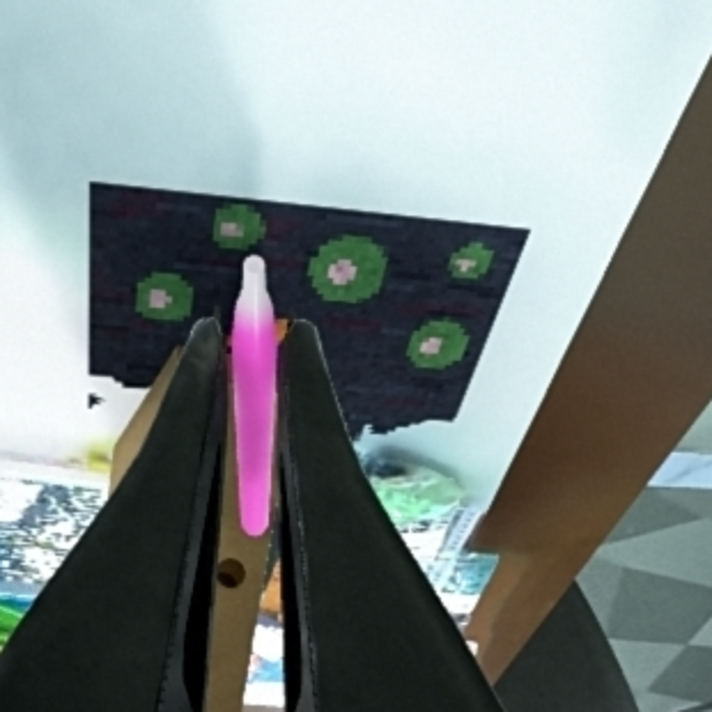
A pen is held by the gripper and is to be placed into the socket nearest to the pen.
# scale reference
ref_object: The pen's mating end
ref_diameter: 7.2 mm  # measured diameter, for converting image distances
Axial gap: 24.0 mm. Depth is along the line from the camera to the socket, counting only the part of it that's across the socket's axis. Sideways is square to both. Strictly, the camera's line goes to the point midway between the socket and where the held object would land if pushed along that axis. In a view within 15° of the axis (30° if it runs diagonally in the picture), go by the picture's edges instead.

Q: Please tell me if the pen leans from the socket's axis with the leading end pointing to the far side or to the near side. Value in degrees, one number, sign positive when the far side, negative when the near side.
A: 6.1
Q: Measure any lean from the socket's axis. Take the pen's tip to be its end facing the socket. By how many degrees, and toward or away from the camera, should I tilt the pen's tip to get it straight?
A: 6.1 degrees, toward the camera.
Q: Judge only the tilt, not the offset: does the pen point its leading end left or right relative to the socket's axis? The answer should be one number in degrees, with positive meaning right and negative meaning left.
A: 8.1
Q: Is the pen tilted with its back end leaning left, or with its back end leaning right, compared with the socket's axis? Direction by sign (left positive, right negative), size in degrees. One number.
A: 8.1
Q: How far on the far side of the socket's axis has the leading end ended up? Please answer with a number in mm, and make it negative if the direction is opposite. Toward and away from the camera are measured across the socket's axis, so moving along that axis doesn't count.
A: 7.3
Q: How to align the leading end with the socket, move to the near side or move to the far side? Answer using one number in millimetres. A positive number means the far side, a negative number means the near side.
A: -7.3
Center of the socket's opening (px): [230, 573]
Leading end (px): [254, 524]
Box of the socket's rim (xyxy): [215, 558, 245, 588]
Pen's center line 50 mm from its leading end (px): [254, 456]
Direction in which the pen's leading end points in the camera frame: [-0.01, 0.41, 0.91]
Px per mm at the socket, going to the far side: 3.4
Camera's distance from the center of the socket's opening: 24.5 cm
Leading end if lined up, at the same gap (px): [244, 549]
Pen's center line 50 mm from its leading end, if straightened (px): [295, 451]
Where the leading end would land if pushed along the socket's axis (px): [240, 550]
